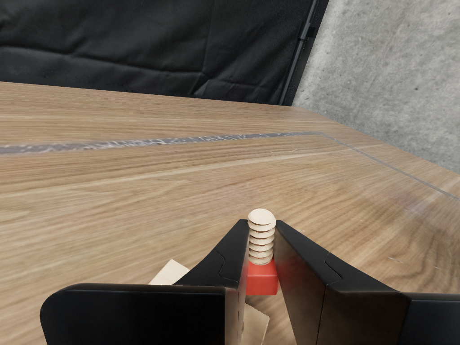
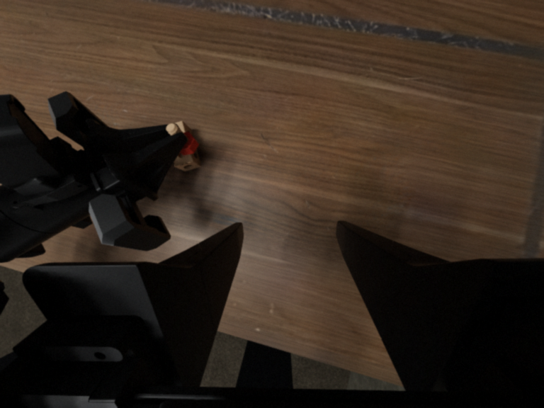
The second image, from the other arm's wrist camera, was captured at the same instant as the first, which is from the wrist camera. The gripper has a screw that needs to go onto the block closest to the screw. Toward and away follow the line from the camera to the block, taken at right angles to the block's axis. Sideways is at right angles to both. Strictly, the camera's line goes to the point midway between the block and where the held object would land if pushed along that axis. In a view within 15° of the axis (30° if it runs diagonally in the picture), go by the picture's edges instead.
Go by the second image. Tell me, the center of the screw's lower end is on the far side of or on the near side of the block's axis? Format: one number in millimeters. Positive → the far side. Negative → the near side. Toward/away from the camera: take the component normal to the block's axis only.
-25
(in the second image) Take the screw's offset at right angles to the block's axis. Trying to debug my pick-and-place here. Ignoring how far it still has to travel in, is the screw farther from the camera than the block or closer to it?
Closer
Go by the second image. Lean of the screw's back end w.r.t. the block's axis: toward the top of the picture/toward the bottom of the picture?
Up
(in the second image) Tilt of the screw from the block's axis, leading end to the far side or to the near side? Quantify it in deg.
Near side, 11°
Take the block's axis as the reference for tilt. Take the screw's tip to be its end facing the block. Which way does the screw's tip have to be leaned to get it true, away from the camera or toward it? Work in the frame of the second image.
Away
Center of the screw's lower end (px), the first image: (257, 274)
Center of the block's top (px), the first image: (205, 307)
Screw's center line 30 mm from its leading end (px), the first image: (261, 224)
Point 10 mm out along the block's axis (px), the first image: (209, 294)
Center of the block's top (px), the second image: (178, 143)
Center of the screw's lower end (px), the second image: (188, 146)
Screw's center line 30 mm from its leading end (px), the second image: (173, 130)
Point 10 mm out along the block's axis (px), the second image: (173, 140)
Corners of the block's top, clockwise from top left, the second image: (163, 126), (182, 120), (193, 161), (174, 167)
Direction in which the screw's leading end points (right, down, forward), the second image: [0.11, 0.29, 0.95]
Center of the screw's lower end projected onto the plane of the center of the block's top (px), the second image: (194, 150)
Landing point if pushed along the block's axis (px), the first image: (249, 292)
